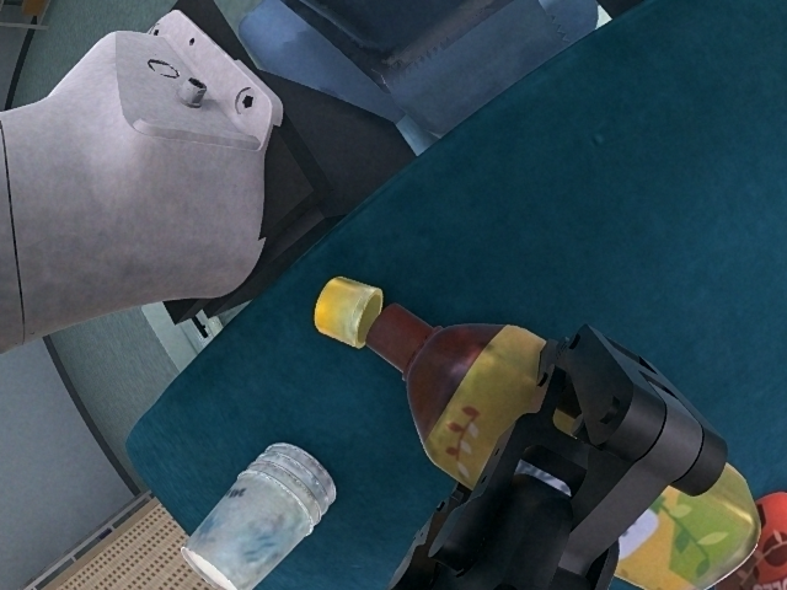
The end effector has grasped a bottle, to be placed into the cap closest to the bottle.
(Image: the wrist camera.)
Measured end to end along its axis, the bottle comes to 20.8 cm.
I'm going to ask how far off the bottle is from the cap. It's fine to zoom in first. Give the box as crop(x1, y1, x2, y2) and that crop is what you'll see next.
crop(300, 180, 610, 490)
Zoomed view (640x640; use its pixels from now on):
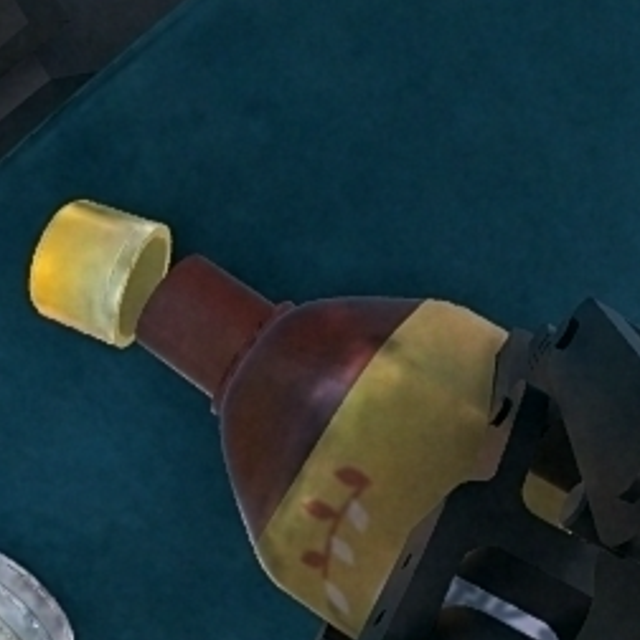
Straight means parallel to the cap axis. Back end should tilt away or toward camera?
away
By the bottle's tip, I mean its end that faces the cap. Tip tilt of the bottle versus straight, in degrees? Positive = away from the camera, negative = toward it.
+5.8°
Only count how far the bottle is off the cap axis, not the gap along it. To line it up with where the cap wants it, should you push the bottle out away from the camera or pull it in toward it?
Push out
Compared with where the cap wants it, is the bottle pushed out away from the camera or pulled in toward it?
Pulled in
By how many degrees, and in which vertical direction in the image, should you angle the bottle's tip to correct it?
13.6° down
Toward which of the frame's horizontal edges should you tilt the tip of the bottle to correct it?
Toward the bottom edge
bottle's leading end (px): (170, 299)
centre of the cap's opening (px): (143, 286)
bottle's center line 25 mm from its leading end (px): (258, 359)
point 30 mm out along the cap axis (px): (262, 329)
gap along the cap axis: 8.1 mm
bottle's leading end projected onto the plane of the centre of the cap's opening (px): (138, 287)
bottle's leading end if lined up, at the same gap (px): (174, 298)
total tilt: 14.8 deg
